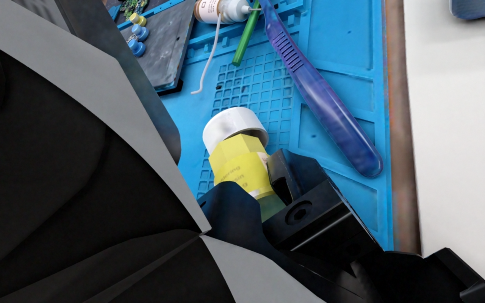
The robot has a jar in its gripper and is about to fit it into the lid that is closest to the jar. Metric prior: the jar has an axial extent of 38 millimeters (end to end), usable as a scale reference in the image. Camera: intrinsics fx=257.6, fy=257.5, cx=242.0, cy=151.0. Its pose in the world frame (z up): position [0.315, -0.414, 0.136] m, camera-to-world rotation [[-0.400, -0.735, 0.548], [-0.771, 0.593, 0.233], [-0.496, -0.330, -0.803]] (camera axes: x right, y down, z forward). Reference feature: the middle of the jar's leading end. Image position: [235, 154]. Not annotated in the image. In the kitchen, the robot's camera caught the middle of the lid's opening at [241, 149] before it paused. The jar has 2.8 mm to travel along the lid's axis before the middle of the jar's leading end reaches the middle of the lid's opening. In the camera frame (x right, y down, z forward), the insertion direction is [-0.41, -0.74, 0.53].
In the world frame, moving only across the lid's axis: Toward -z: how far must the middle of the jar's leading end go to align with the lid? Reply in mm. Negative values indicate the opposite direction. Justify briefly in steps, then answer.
Move to the right ≈ 4.0 mm, along [0.01, -0.96, -0.29]
Move away from the viewer ≈ 3.0 mm, along [0.02, 0.29, -0.96]
z: 4.0 × -0.29 + 3.0 × -0.96 = -4.0 mm
Answer: 4.0

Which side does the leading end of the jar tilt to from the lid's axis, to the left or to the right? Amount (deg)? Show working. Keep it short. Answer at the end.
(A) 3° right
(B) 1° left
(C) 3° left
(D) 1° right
Leading end at [235, 154]
30 mm back along its center line: [256, 199]
If it were straight, that would be at [260, 201]
The difference has a component of 2.9 px to the left
At about 2.1 px/mm, that's 2.9 / 2.1 = 1.4 mm
Its tail end leans asin(1.4 / 30) = 3° that way, so its leading end points to the right
Answer: A

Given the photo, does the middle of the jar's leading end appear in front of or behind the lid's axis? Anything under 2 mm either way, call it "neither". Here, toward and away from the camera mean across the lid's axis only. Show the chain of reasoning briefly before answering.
Leading end at [235, 154], lid at [241, 149]
Gap along the axis ≈ 2.8 mm
Pushed straight in, it lands at [233, 150]
Its miss has a component of 3.0 px toward the viewer
Scale that way ≈ 0.98 px/mm
Offset = 3.0 / 0.98 = 3.1 mm
Answer: In front

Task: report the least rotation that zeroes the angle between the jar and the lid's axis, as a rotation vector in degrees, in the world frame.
[0, -7, 1]

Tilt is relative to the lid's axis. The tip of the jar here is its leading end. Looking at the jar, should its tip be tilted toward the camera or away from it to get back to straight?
toward

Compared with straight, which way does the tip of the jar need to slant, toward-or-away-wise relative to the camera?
Toward the camera

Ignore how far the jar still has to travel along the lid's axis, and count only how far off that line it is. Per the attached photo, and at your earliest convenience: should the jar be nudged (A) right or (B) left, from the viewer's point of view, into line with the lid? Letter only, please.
A

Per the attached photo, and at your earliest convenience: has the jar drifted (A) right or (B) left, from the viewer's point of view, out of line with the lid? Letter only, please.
B

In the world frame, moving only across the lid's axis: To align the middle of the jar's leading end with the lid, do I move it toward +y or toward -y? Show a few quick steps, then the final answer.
Move to the right ≈ 4.0 mm, along [0.01, -0.96, -0.29]
Move away from the viewer ≈ 3.0 mm, along [0.02, 0.29, -0.96]
y: 4.0 × -0.96 + 3.0 × 0.29 = -3.0 mm
Answer: -y

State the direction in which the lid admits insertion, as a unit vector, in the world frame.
[1.00, 0.00, 0.02]
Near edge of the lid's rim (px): [233, 134]
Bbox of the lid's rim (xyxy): [214, 129, 266, 168]
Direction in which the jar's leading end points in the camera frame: [-0.34, -0.71, 0.62]
